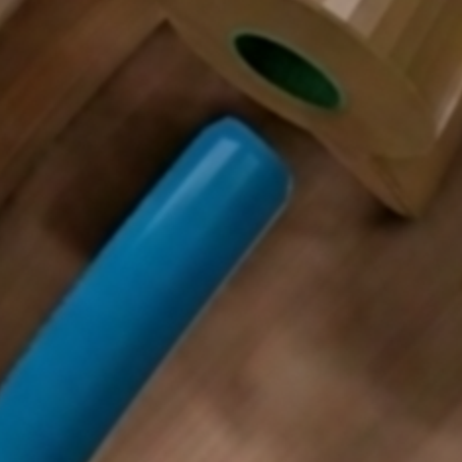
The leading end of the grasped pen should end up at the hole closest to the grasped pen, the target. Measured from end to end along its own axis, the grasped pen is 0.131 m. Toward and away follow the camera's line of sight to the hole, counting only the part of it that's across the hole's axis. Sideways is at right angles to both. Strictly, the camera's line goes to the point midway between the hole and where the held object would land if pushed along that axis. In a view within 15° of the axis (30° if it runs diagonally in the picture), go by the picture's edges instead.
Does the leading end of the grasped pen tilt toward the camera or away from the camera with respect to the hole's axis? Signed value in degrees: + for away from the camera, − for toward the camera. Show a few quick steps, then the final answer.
If it were straight, the grasped pen would be seen about 80° from end-on
It's seen about 75° from end-on
Its tail end leans 80 - 75 = 5° toward the camera, so its leading end points away from the camera
Answer: 5

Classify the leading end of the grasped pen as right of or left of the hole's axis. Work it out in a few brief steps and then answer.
Leading end at (259, 147), hole at (285, 72)
Gap along the axis ≈ 11.2 mm
Pushed straight in, it lands at (300, 80)
Its miss has a component of 16.8 px right
Scale that way ≈ 7.0 px/mm
Offset = 16.8 / 7.0 = 2.4 mm
Answer: right

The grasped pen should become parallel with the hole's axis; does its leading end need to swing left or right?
left
